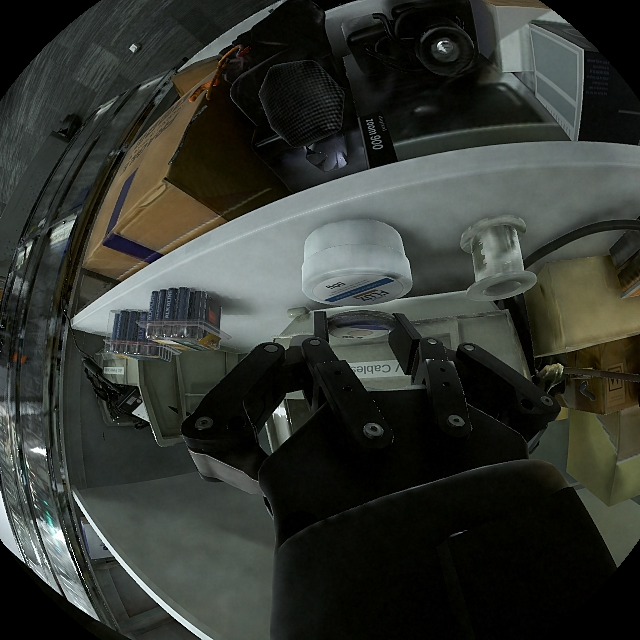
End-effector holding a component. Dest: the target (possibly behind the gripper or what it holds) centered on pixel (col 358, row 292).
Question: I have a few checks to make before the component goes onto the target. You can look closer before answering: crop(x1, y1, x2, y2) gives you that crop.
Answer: crop(260, 210, 460, 410)
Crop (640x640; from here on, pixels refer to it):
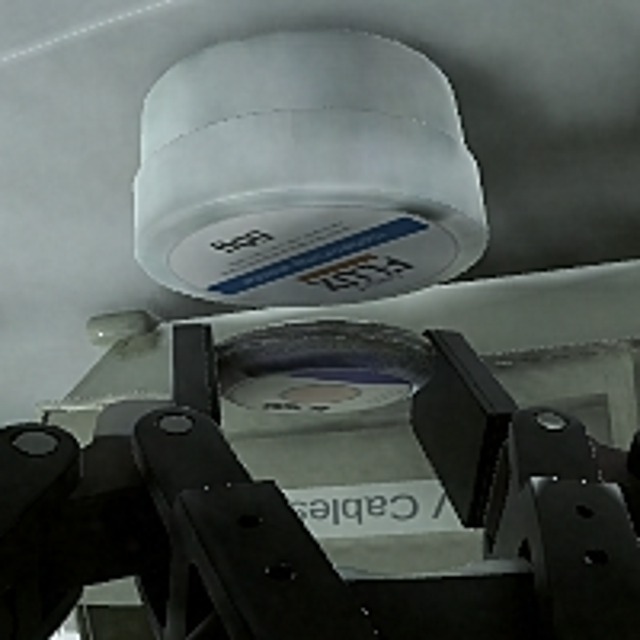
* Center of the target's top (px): (315, 262)
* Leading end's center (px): (318, 338)
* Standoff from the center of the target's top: 7.6 mm
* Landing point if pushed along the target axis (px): (315, 299)
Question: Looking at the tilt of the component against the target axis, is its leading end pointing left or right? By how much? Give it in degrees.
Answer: Right, 1°
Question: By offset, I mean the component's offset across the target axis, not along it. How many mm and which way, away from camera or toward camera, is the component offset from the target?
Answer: 20.7 mm away from the camera.
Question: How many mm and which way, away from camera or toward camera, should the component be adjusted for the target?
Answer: 20.7 mm toward the camera.
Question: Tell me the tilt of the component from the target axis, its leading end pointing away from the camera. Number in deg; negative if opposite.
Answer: +2
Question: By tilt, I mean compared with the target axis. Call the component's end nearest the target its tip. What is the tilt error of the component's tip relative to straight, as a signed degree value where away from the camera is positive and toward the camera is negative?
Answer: +2°
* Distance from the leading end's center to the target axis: 20.7 mm
